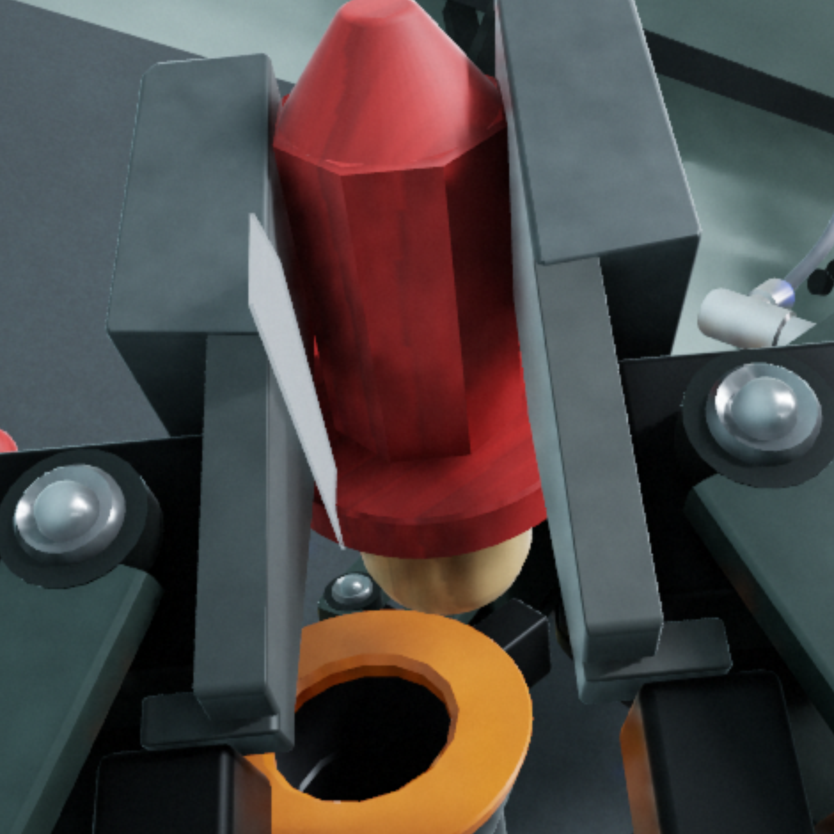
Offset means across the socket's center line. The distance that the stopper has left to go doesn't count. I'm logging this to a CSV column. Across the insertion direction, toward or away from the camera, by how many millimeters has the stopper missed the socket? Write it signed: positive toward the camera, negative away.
-8

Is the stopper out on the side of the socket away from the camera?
Yes

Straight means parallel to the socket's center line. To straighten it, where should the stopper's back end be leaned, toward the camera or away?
It should be leaned away from the camera.

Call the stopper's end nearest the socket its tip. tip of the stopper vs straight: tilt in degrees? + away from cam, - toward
+13°

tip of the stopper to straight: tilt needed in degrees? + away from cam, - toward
-13°

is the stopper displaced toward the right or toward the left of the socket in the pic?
toward the right

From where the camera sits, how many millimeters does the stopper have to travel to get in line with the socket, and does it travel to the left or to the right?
10 mm, to the left

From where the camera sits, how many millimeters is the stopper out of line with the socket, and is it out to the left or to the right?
10 mm, to the right
